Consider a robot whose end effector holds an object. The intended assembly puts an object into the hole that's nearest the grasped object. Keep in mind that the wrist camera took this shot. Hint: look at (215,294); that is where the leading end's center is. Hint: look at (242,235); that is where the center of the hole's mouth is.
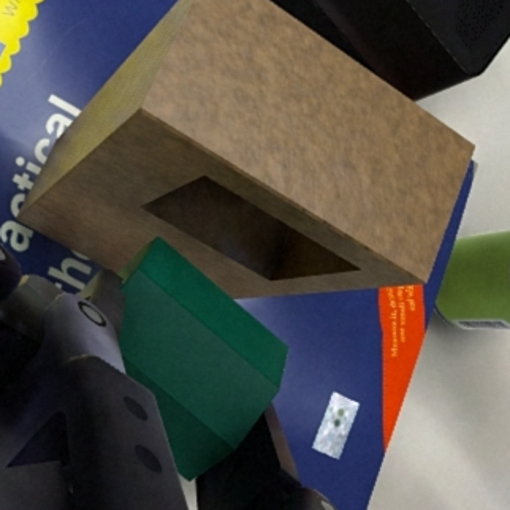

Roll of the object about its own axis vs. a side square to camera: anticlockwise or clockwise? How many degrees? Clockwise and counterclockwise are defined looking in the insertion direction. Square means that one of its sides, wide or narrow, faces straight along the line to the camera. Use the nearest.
11.2° clockwise
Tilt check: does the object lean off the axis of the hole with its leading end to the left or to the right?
Right
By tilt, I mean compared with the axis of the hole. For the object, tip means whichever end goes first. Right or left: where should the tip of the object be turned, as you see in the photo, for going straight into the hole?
left
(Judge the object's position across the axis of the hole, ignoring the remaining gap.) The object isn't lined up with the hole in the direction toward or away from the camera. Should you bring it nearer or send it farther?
Nearer
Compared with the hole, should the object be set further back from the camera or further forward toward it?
Further forward
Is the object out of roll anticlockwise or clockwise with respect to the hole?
Anticlockwise
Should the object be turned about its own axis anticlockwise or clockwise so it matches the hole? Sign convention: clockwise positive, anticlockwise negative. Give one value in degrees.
7.7
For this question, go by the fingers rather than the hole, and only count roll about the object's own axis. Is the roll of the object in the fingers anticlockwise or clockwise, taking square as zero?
Anticlockwise
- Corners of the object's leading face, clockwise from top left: (143,244), (160,234), (292,348), (263,346)
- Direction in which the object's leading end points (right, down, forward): [0.62, -0.76, 0.20]
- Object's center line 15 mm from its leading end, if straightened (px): (190,351)
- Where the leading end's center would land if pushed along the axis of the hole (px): (238,239)
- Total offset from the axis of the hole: 3.6 mm
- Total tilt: 14.3°
